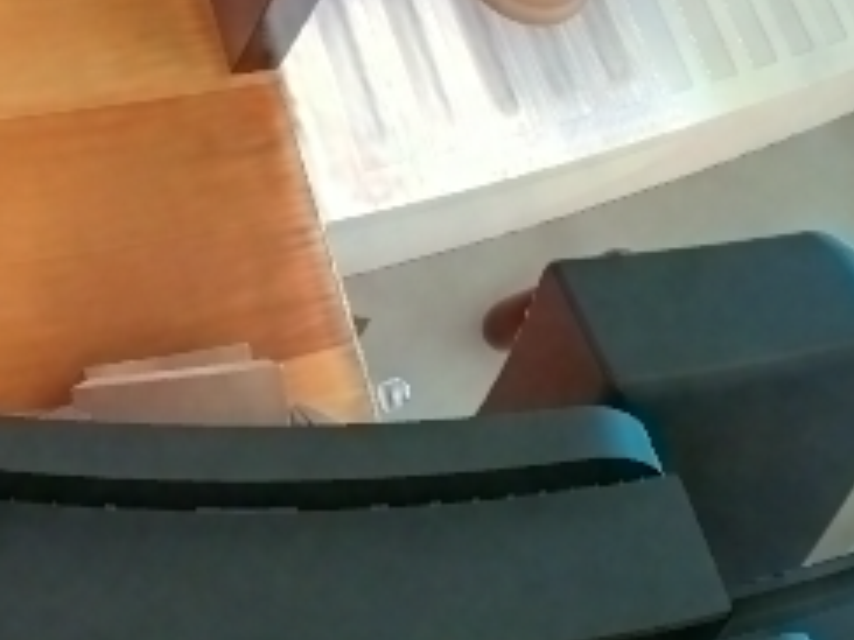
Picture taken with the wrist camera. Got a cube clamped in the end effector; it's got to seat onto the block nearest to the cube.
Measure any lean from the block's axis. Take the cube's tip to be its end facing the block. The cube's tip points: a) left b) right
b
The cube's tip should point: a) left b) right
a
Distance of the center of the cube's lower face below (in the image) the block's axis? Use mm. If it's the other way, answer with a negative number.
3.8
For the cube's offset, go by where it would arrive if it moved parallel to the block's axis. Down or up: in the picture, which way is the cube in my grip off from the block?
down
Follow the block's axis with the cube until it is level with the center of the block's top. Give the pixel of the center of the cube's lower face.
(180, 454)
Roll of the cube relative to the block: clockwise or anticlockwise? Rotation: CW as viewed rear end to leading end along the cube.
clockwise
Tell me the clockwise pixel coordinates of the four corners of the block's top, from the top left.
(80, 366), (250, 341), (283, 495), (108, 528)
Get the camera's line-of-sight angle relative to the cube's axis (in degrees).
6.7
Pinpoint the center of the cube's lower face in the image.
(190, 452)
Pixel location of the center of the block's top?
(182, 433)
